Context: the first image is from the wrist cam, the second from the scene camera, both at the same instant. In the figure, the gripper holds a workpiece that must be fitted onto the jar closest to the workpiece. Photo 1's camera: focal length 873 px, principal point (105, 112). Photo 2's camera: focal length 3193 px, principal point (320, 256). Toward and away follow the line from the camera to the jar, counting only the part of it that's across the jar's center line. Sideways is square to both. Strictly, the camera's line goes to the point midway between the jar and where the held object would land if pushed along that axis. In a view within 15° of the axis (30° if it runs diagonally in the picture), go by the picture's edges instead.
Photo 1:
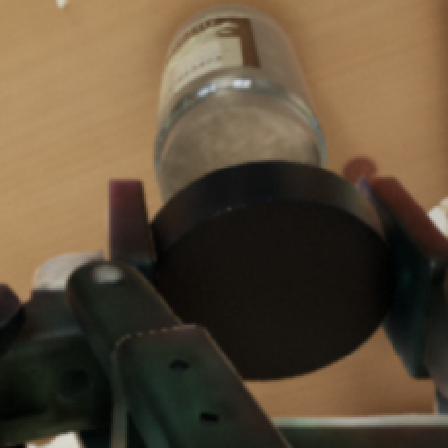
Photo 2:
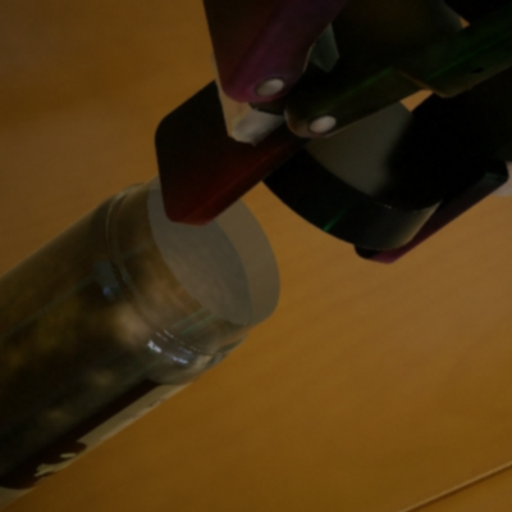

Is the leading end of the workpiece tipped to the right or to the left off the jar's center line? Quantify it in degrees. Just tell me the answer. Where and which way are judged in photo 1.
3.8 degrees left
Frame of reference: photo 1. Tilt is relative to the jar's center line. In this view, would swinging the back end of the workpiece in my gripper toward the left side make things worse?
No
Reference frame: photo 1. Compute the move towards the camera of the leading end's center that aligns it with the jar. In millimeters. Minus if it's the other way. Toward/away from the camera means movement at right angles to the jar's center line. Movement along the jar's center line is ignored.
-0.4
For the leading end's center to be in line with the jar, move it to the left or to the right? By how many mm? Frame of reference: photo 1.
1.9 mm left
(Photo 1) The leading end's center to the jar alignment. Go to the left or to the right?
left
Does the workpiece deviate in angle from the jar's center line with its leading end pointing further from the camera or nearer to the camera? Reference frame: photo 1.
nearer
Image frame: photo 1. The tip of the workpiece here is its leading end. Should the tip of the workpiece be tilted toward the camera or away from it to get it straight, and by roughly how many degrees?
Away from the camera, 13.6°
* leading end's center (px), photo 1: (260, 255)
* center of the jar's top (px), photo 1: (242, 184)
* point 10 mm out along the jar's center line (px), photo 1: (244, 205)
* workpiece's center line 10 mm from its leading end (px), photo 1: (269, 295)
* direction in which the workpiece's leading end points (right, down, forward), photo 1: [0.00, -0.55, 0.84]
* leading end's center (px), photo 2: (323, 166)
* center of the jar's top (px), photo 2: (214, 244)
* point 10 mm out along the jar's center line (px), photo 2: (250, 219)
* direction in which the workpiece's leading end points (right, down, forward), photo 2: [-0.56, 0.67, 0.48]
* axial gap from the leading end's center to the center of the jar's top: 31.5 mm
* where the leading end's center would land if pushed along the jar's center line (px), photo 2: (209, 245)
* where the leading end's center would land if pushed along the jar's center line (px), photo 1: (250, 182)
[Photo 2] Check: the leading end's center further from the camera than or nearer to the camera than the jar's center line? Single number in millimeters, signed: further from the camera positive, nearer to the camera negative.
-1.9
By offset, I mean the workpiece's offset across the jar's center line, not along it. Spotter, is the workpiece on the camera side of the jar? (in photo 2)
Yes
